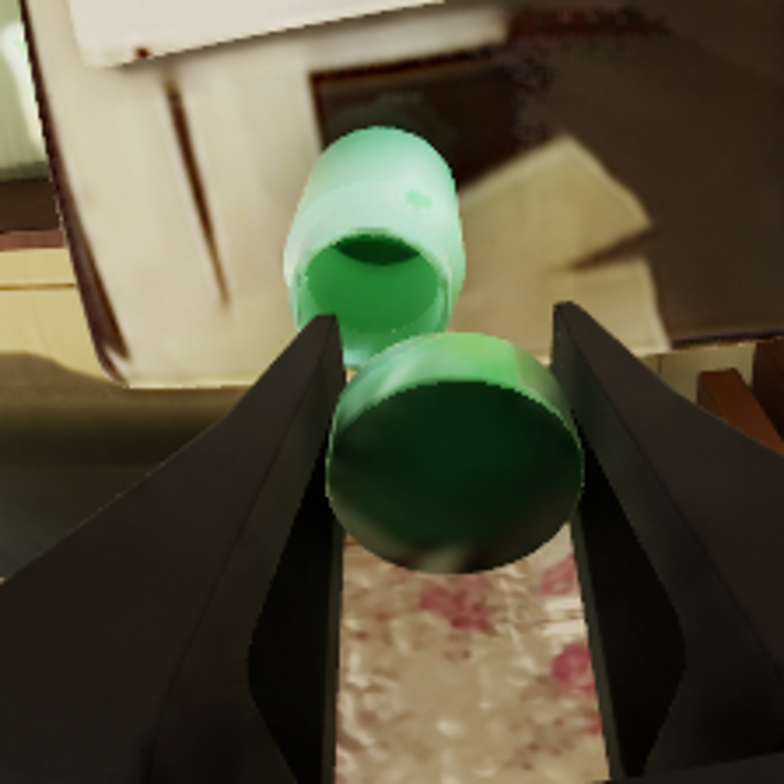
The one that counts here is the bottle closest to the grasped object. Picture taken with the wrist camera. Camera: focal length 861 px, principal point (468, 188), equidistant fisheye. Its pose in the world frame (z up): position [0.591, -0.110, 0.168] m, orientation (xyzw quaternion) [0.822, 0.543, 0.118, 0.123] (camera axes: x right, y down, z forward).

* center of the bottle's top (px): (370, 303)
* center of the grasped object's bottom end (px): (452, 432)
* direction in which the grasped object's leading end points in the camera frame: [-0.06, -0.34, 0.94]
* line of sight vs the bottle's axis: 27°
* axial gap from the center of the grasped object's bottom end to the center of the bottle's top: 27.7 mm
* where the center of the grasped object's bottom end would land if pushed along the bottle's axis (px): (444, 326)
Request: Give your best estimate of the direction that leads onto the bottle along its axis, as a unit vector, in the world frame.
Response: [0.00, 0.00, -1.00]
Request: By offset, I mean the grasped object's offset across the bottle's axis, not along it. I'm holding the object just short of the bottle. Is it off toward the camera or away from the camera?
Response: It's off away from the camera.
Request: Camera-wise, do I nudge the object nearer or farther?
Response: nearer
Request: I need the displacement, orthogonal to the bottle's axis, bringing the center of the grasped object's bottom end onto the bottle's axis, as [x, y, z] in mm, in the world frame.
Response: [-8.0, -8.6, 0.0]
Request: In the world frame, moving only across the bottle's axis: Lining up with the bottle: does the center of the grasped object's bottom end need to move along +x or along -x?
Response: -x
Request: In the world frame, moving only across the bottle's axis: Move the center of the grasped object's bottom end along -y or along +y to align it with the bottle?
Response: -y
